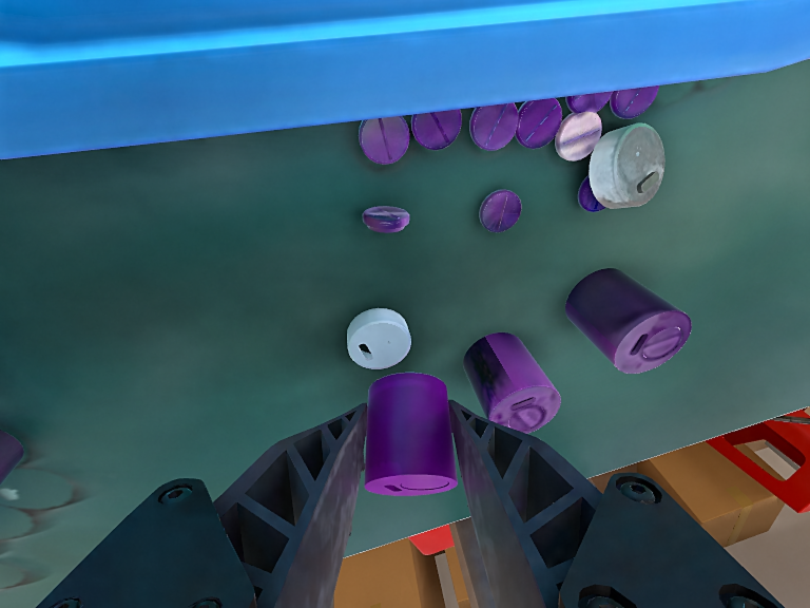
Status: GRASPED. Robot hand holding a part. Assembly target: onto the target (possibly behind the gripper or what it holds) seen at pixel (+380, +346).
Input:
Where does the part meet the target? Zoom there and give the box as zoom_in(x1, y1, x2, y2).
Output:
zoom_in(310, 280, 550, 520)
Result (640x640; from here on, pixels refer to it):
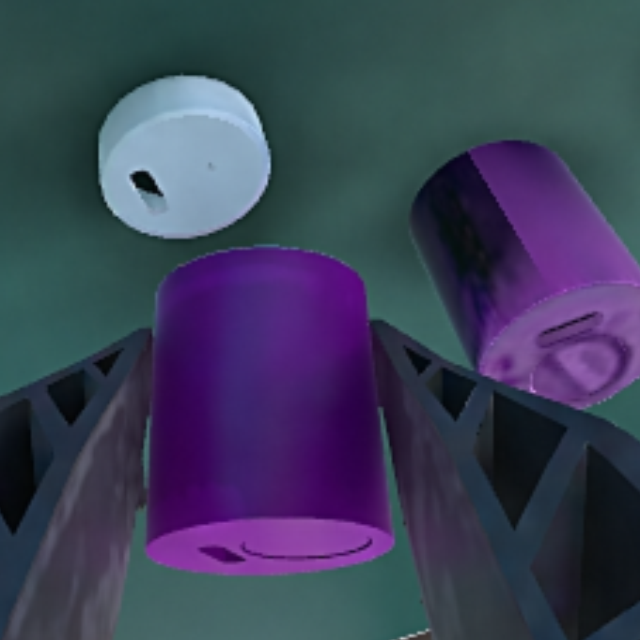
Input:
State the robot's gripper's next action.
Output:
Tilt the part's rear end 11° to the right and 16° toward the viewer, pivoting on its leading end. Move the part 6.0 mm to the left and 11.8 mm toward the viewer. Then push it straight on.
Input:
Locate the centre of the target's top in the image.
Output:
(187, 177)
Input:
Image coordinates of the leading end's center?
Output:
(260, 295)
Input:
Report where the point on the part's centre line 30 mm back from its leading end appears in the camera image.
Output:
(269, 549)
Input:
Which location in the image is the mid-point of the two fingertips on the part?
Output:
(264, 383)
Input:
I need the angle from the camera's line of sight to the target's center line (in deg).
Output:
41°
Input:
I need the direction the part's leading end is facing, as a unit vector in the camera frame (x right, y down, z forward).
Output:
[-0.03, -0.77, 0.64]
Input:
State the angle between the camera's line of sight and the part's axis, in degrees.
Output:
65°
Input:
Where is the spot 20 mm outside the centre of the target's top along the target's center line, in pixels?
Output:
(208, 287)
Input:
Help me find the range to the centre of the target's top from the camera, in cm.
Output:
12.4 cm
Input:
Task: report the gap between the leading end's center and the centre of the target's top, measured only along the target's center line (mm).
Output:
12.6 mm
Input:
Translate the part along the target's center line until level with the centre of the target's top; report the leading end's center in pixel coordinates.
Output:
(244, 229)
